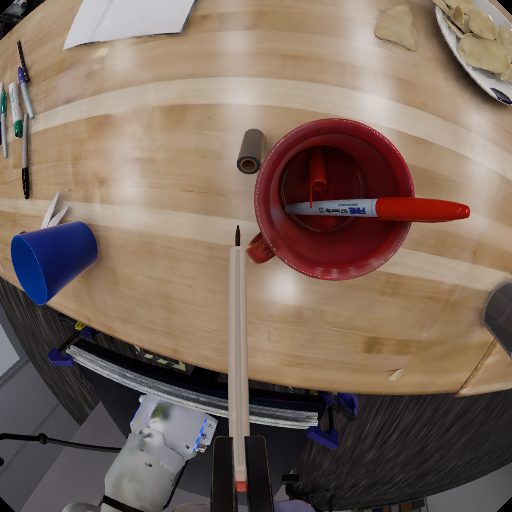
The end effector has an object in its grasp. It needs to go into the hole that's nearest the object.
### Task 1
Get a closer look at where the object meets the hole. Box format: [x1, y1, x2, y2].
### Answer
[140, 140, 290, 290]
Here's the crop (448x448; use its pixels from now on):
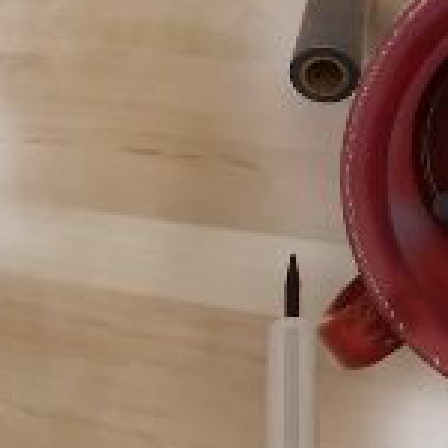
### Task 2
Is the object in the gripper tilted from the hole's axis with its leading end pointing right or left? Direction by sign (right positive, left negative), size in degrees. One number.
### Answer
-7
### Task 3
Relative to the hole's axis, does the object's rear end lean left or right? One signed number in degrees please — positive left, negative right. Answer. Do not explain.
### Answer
-7
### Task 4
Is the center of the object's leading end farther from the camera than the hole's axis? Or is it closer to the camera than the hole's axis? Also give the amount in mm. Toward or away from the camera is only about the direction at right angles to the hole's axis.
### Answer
Farther, 2.0 mm
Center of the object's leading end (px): (292,254)
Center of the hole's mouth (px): (324,75)
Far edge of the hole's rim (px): (321,90)
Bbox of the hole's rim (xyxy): [304, 59, 344, 91]
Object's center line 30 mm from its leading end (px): (291,406)
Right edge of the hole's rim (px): (344,79)
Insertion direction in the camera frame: [0.09, -0.85, 0.52]
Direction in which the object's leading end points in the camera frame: [-0.03, -0.86, 0.51]
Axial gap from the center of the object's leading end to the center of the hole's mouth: 50.1 mm
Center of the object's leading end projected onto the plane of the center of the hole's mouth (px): (324,82)
